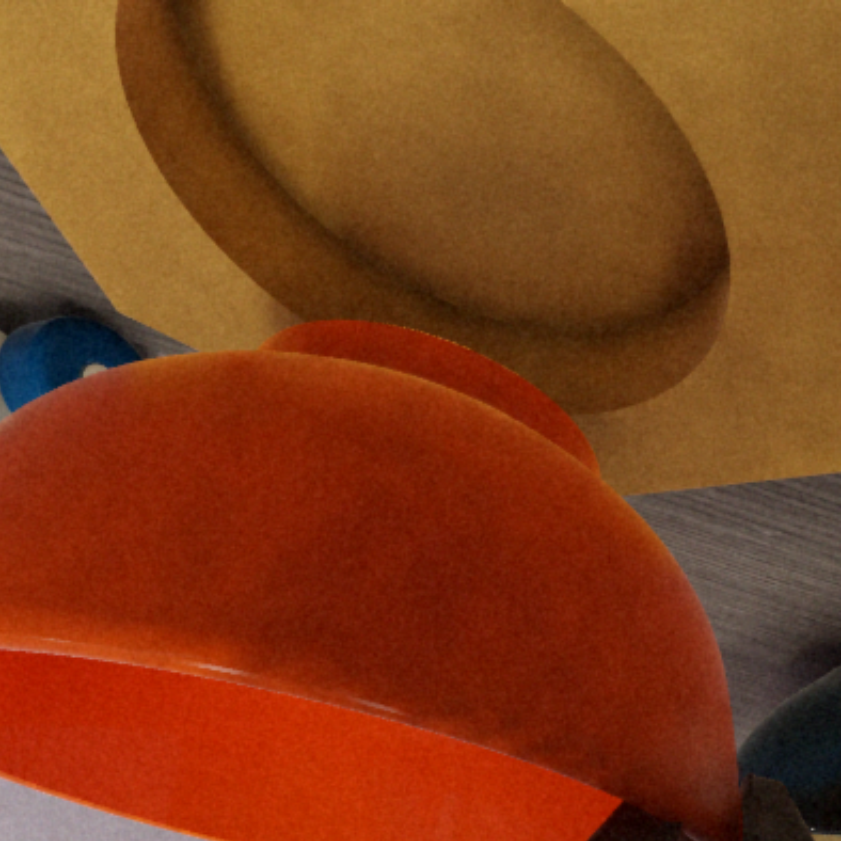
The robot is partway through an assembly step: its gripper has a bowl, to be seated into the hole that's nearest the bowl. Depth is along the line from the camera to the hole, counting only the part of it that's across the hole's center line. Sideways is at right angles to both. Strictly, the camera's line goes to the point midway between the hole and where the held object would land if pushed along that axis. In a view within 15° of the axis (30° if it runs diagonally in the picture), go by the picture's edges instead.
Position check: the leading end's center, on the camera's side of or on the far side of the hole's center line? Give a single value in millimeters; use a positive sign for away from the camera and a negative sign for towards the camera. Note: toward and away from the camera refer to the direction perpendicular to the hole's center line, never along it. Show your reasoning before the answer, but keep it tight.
Leading end at x=433, y=438, hole at x=444, y=223
Gap along the axis ≈ 21.2 mm
Pushed straight in, it lands at x=469, y=322
Its miss has a component of 78.8 px away from the camera
Scale that way ≈ 4.35 px/mm
Offset = 78.8 / 4.35 = 18.1 mm
Answer: 18.1
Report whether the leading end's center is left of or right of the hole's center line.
right
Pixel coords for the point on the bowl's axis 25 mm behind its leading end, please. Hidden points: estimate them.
x=395, y=586
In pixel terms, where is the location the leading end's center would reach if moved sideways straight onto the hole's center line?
x=402, y=350
